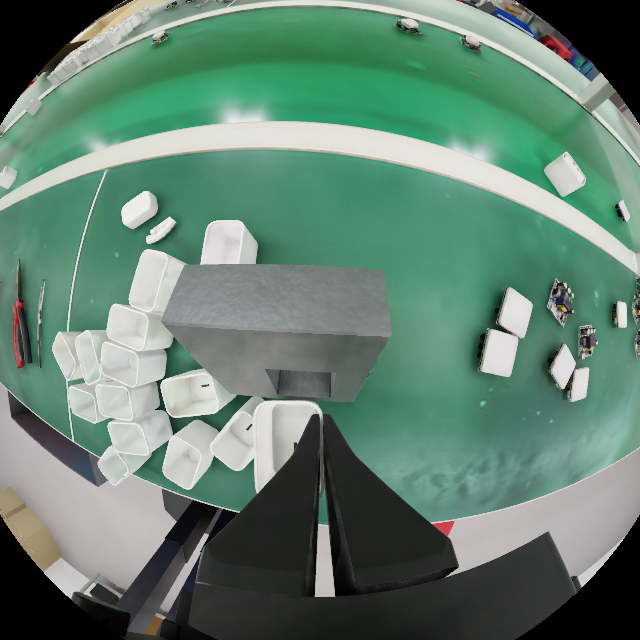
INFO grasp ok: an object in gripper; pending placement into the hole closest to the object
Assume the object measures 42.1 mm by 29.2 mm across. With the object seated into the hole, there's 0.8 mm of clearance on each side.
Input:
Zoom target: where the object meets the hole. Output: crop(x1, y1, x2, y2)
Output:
crop(200, 310, 360, 470)
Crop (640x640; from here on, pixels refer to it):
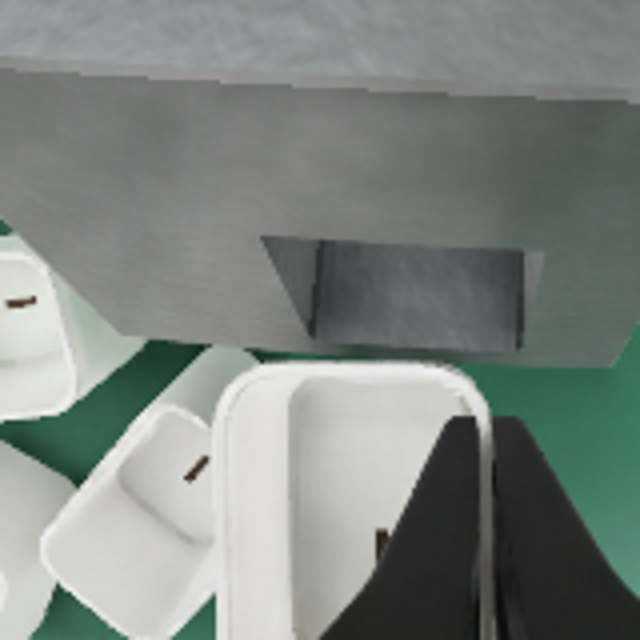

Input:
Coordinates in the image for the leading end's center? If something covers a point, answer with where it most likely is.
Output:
[367, 361]

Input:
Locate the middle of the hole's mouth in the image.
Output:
[409, 304]

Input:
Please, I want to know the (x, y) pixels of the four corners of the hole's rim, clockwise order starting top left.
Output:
[258, 234], [545, 251], [521, 352], [310, 340]

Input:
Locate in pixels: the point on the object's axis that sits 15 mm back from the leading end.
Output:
[369, 481]

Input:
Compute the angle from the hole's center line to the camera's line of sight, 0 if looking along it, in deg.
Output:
73 degrees

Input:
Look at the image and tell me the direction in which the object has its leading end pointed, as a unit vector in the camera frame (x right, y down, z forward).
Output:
[-0.02, -0.95, 0.30]

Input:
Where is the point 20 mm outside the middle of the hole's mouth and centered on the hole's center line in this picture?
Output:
[398, 460]

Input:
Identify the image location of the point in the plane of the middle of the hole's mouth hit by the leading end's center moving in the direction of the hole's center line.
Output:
[372, 301]

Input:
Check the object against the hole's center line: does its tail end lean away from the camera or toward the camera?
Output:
Away

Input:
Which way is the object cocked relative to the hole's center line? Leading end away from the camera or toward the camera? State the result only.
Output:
Toward

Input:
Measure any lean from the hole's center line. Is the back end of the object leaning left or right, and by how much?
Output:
Right, 5°

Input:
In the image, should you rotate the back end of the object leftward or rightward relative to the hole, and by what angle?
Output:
Leftward, 5°

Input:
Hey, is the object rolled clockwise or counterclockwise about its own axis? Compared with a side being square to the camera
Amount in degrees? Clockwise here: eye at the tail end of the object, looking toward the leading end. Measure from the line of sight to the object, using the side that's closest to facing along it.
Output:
Counterclockwise, 5 degrees
